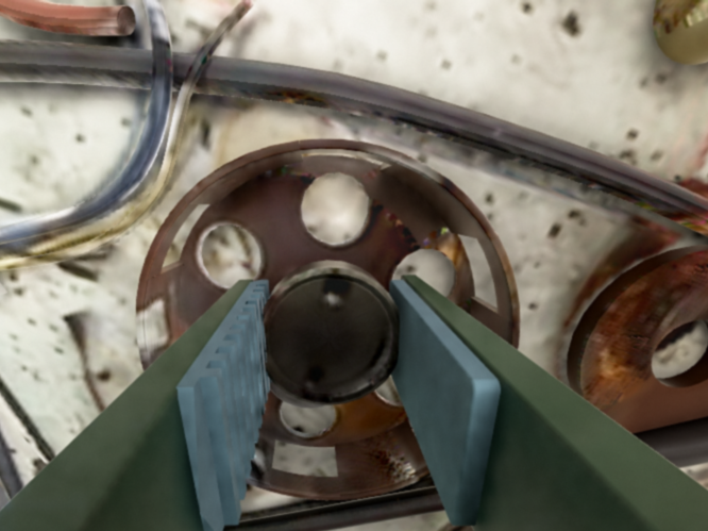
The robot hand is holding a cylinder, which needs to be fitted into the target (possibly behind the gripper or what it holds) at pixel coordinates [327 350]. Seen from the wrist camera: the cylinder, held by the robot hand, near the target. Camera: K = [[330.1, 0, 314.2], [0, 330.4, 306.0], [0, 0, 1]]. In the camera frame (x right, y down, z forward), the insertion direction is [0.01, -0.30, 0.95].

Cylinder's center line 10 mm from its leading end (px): [328, 340]
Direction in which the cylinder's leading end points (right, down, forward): [0.01, -0.30, 0.95]
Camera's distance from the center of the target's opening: 8.7 cm
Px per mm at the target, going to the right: 3.8
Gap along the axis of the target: 0.8 mm
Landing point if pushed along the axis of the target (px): [327, 323]
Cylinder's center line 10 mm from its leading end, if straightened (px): [328, 340]
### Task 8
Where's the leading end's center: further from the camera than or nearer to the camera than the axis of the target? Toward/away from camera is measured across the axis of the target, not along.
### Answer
Nearer
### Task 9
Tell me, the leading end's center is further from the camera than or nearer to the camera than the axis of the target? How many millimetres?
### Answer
Nearer, 7.5 mm
